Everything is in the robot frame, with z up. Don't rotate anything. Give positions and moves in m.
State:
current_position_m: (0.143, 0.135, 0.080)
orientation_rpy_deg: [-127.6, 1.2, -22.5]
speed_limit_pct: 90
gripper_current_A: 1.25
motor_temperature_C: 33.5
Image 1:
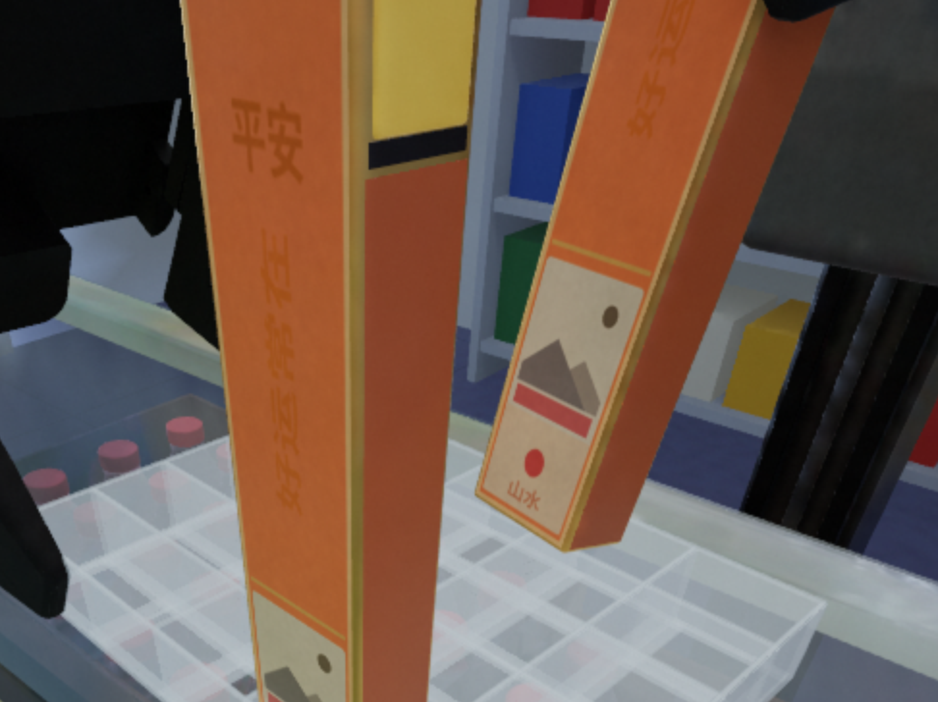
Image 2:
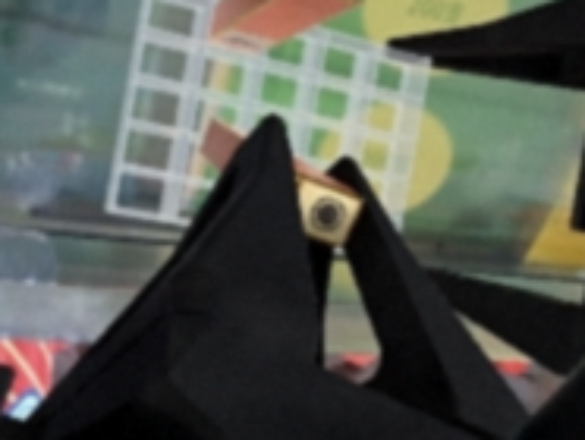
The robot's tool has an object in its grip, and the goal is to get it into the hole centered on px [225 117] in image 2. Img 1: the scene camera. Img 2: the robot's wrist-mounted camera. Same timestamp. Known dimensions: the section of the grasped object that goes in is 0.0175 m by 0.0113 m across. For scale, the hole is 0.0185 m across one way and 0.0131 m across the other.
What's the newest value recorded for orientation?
[-127.6, 1.2, -22.5]
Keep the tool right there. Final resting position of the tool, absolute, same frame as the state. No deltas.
(0.143, 0.135, 0.080)
